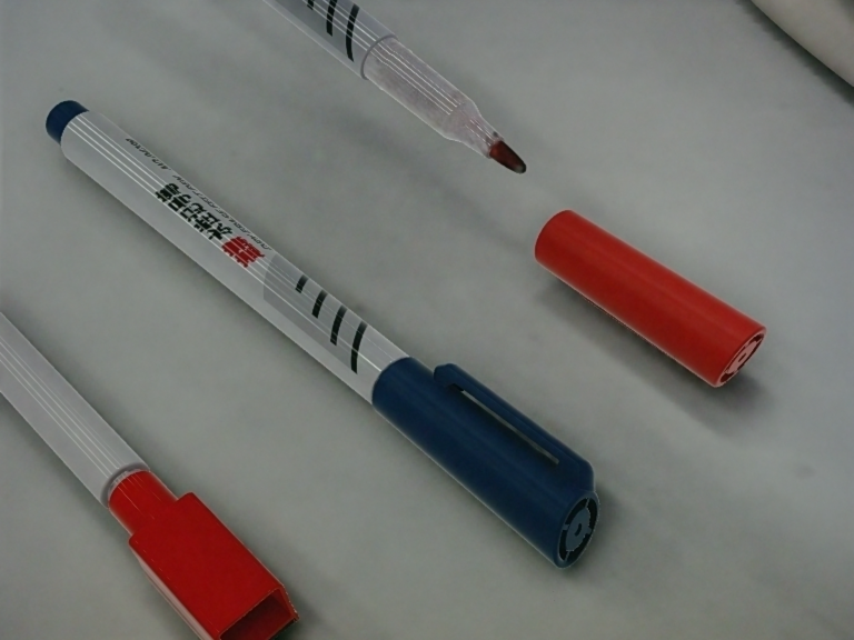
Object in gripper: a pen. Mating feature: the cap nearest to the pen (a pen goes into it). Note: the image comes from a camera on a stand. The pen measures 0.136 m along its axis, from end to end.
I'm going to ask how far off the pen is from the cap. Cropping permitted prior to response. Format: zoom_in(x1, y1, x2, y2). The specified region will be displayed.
zoom_in(390, 60, 650, 320)
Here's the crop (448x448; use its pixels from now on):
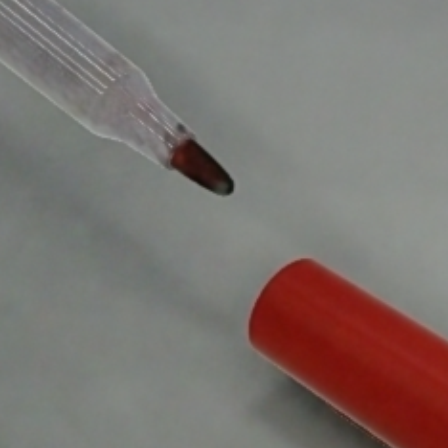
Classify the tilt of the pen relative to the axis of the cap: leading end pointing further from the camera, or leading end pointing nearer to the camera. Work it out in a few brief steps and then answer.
Leading end at (231, 191)
20 mm back along its center line: (91, 81)
If it were straight, that would be at (97, 108)
The difference has a component of 22.5 px nearer to the camera
At about 5.87 px/mm, that's 22.5 / 5.87 = 3.8 mm
Its back end leans asin(3.8 / 20) = 11° that way, so its leading end points further from the camera
Final answer: Further
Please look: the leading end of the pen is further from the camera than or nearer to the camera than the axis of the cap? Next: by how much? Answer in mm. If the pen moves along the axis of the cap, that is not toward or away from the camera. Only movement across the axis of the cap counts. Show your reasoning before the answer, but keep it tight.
Leading end at (231, 191), cap at (284, 305)
Gap along the axis ≈ 9.3 mm
Pushed straight in, it lands at (298, 233)
Its miss has a component of 26.9 px nearer to the camera
Scale that way ≈ 5.26 px/mm
Offset = 26.9 / 5.26 = 5.1 mm
Final answer: 5.1 mm nearer
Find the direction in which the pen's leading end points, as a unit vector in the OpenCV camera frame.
[0.70, 0.61, -0.37]
